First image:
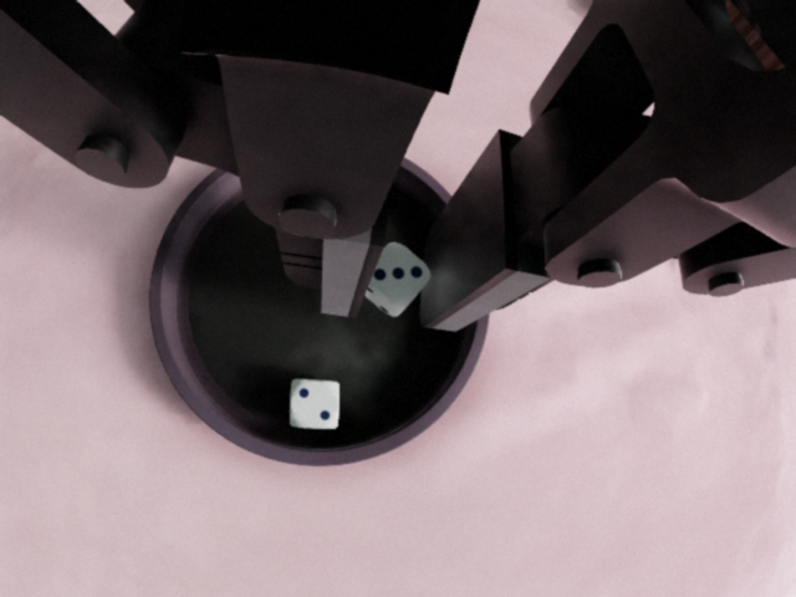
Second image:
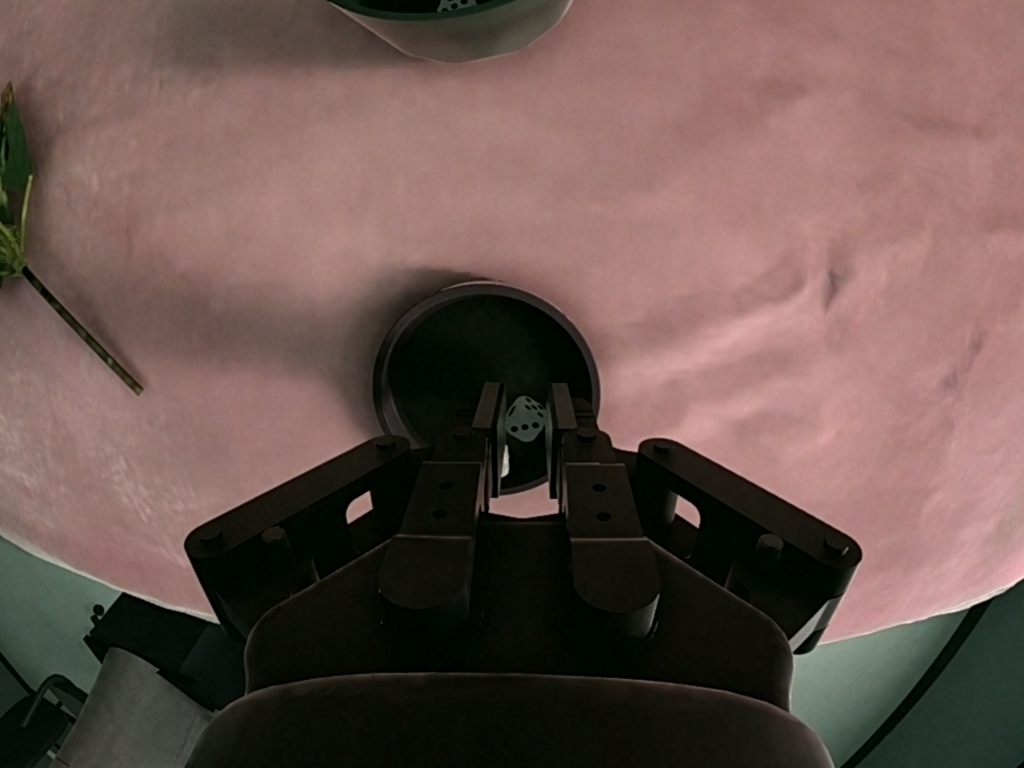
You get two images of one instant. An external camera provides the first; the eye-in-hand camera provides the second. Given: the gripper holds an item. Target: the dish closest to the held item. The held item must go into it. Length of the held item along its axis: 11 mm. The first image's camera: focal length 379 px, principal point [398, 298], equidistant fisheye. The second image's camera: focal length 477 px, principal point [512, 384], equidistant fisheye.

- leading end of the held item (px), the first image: [389, 285]
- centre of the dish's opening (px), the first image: [320, 278]
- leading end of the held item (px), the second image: [525, 411]
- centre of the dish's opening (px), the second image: [484, 400]
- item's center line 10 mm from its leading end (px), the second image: [525, 426]
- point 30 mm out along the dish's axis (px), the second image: [474, 440]
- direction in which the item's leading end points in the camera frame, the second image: [0.05, -0.44, 0.90]
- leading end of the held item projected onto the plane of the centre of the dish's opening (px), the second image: [526, 403]
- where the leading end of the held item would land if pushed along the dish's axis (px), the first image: [384, 293]

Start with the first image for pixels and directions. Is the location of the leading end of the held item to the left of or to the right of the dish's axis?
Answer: right

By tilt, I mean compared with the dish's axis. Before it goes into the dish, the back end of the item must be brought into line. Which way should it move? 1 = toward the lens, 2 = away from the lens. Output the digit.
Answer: 2

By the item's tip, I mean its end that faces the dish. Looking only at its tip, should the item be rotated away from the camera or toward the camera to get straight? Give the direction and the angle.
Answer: Toward the camera, 5°

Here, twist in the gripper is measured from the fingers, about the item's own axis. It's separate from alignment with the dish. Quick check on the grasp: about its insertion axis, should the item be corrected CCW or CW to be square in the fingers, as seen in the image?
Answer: CCW
